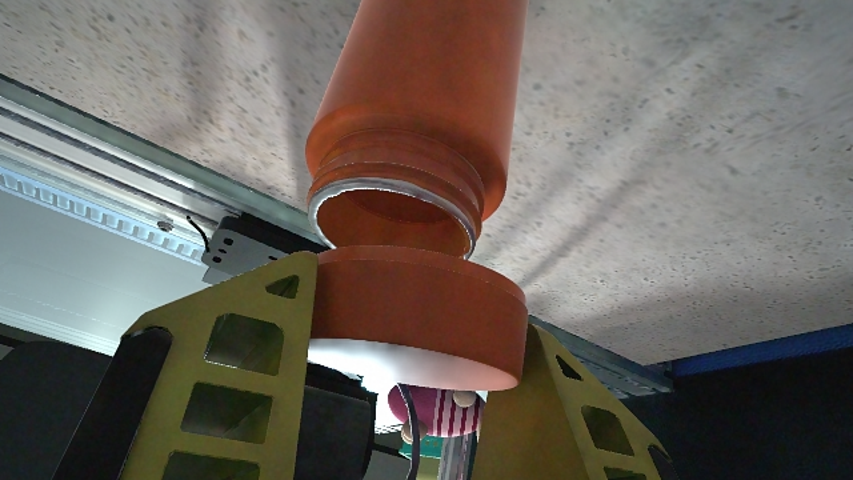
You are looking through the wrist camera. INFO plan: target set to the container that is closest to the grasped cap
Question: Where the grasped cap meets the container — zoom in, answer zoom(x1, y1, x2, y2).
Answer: zoom(200, 0, 680, 480)
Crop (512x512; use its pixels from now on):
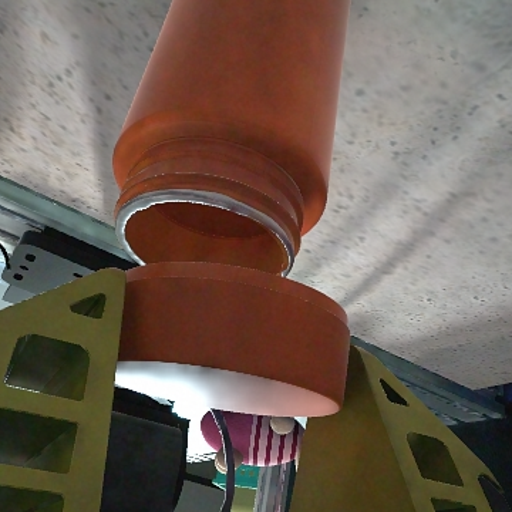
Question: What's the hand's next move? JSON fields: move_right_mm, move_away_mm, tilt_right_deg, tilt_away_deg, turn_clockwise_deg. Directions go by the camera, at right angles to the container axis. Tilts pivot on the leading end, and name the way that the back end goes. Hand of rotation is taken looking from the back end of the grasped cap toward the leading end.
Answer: {"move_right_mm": -8.7, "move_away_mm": -0.2, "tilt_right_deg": -3, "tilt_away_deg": -7, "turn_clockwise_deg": 0}
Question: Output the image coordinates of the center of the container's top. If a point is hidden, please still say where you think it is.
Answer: (203, 251)
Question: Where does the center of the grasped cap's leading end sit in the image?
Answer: (230, 308)
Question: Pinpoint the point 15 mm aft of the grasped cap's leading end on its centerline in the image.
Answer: (219, 377)
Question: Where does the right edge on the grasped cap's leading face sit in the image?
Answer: (343, 328)
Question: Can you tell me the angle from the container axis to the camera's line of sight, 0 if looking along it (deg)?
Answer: 60 degrees
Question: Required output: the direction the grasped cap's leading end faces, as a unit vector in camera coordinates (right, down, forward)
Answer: [0.15, -0.91, 0.39]
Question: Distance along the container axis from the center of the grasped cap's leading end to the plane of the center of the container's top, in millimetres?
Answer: 12.2 mm
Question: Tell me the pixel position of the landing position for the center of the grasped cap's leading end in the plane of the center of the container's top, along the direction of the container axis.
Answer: (240, 259)
